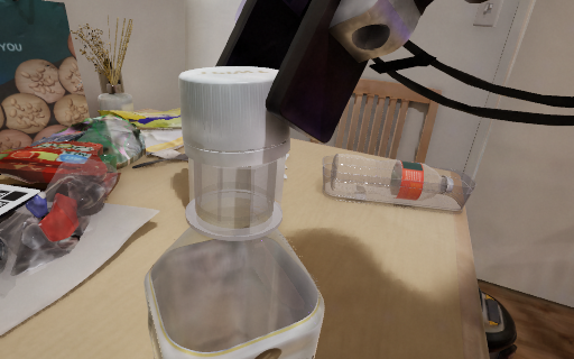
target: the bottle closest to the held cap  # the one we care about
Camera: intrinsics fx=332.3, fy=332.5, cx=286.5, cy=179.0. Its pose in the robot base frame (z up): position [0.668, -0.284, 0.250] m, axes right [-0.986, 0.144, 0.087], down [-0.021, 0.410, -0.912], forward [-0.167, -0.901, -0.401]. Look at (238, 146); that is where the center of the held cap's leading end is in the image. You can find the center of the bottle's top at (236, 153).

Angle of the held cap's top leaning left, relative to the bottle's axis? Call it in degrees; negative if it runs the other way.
5

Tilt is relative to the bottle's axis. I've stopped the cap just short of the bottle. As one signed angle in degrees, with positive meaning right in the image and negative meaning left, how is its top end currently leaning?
-5°

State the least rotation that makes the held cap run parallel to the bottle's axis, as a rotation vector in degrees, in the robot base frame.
[1, -5, 0]

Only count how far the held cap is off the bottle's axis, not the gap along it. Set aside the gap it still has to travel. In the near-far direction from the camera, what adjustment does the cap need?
Move it farther from the camera.

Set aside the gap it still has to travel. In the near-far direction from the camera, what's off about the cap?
It's too near the camera.

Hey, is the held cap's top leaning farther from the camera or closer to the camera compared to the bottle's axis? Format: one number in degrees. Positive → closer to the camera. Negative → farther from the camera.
1

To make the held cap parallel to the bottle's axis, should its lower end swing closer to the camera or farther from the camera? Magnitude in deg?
1° closer

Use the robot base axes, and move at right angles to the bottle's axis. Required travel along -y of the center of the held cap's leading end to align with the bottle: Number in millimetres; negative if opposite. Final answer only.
1.6

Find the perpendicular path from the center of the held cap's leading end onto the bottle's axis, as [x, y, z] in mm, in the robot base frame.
[0.5, -1.6, 0.0]

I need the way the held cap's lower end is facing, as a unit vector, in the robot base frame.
[-0.09, -0.02, -1.00]

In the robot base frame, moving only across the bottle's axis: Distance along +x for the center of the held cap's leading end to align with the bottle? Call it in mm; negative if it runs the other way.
0.5

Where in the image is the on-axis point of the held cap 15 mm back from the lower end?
(235, 96)

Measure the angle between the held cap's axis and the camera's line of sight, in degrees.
70

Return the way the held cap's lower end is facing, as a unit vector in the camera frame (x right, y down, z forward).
[-0.01, 0.90, 0.43]

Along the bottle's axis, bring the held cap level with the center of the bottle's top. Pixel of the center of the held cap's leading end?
(238, 155)
